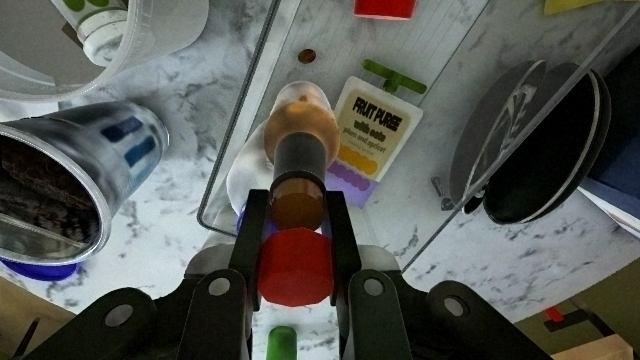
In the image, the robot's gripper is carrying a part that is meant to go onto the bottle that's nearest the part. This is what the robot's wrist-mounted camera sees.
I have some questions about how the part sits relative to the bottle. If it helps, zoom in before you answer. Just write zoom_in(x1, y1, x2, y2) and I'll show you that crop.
zoom_in(220, 160, 390, 330)
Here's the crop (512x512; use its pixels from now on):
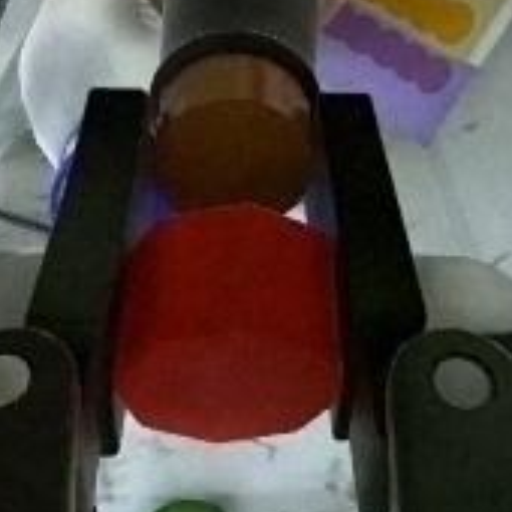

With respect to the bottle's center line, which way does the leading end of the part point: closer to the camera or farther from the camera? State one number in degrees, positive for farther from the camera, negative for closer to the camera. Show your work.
Leading end at (233, 272)
10 mm back along its center line: (232, 355)
If it were straight, that would be at (231, 344)
The difference has a component of 12.7 px farther from the camera
At about 6.81 px/mm, that's 12.7 / 6.81 = 1.9 mm
Its rear end leans asin(1.9 / 10) = 11° that way, so its leading end points closer to the camera
Answer: -11

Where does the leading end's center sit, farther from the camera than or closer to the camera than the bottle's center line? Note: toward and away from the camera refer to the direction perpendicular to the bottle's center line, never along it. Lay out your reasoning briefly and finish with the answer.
Leading end at (233, 272), bottle at (233, 167)
Gap along the axis ≈ 12.9 mm
Pushed straight on, it lands at (234, 198)
Its miss has a component of 30.8 px farther from the camera
Scale that way ≈ 6.37 px/mm
Offset = 30.8 / 6.37 = 4.8 mm
Answer: Farther

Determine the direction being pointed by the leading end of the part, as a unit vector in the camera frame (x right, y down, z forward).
[-0.06, -0.64, 0.76]
